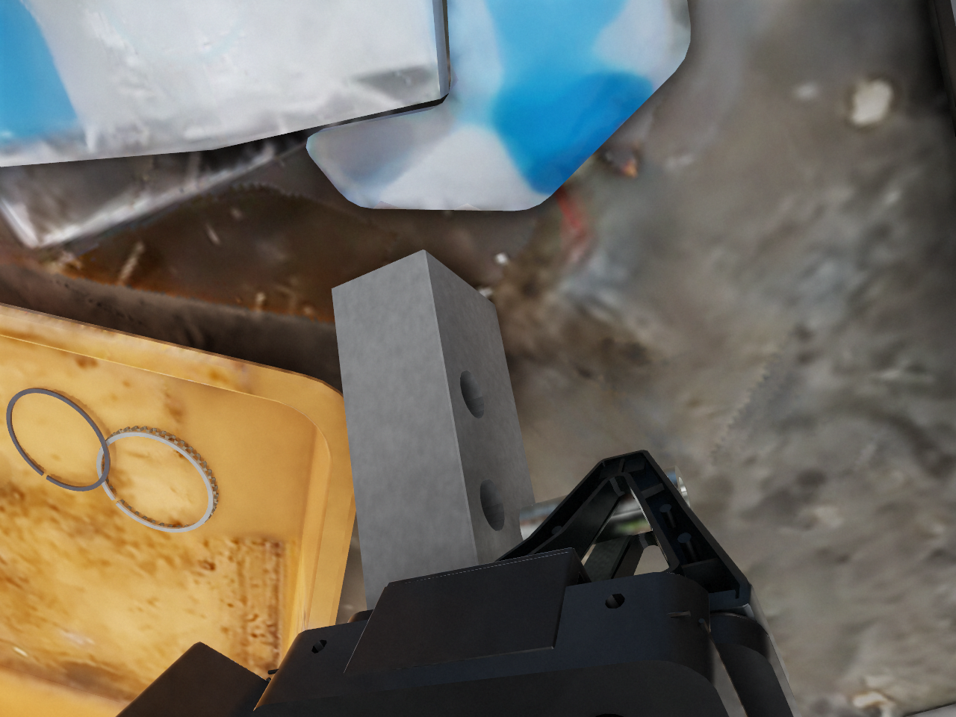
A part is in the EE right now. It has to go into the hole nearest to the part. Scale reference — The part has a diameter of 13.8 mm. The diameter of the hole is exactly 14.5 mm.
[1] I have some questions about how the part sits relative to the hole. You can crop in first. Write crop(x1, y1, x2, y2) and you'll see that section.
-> crop(440, 420, 670, 650)
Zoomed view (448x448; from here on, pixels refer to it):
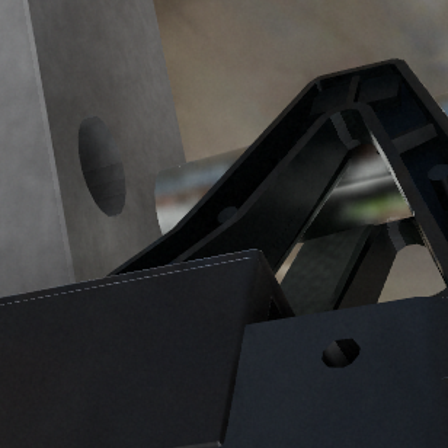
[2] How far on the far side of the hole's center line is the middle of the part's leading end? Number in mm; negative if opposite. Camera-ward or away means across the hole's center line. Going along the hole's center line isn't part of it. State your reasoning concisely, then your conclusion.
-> Leading end at (176, 219), hole at (102, 165)
Gap along the axis ≈ 8.1 mm
Pushed straight in, it lands at (123, 232)
Its miss has a component of 4.2 px away from the camera
Scale that way ≈ 2.8 px/mm
Offset = 4.2 / 2.8 = 1.5 mm
Answer: 1.5
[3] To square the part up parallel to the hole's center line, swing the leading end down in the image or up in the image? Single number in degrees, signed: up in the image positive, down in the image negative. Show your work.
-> Leading end at (176, 219)
20 mm back along its center line: (313, 183)
If it were straight, that would be at (313, 184)
The difference has a component of 0.9 px up in the image
At about 7.77 px/mm, that's 0.9 / 7.77 = 0.1 mm
Its rear end leans asin(0.1 / 20) = 0° that way
Answer: 0
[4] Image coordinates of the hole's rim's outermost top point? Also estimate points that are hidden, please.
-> (89, 113)
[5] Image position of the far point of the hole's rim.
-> (122, 161)
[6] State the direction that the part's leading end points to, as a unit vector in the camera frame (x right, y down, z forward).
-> [-0.88, 0.32, 0.34]
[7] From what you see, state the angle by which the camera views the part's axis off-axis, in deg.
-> 70 degrees
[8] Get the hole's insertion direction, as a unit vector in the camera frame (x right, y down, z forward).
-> [-0.88, 0.31, 0.36]
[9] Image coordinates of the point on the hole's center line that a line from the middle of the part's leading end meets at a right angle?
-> (154, 151)
